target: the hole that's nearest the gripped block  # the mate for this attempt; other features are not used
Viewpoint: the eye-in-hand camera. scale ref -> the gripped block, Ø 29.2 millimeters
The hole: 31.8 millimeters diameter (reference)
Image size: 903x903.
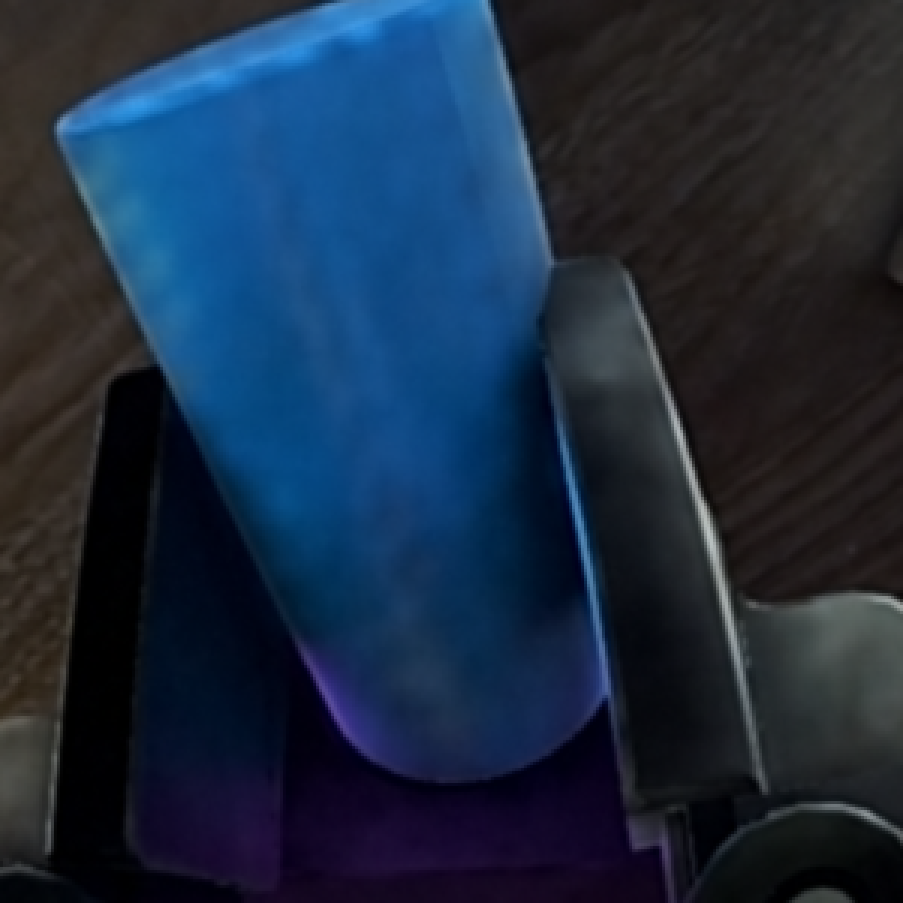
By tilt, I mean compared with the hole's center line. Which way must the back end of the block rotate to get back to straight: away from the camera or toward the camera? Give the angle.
Toward the camera, 3°
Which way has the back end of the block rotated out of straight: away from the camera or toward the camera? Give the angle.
Away from the camera, 3°
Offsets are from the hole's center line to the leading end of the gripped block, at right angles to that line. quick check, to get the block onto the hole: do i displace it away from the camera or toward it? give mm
away from the camera, 2.8 mm
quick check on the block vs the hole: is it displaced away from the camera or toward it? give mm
toward the camera, 2.8 mm
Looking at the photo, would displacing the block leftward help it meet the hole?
Yes
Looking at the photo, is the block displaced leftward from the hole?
No
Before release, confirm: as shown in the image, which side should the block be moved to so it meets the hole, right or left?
Left
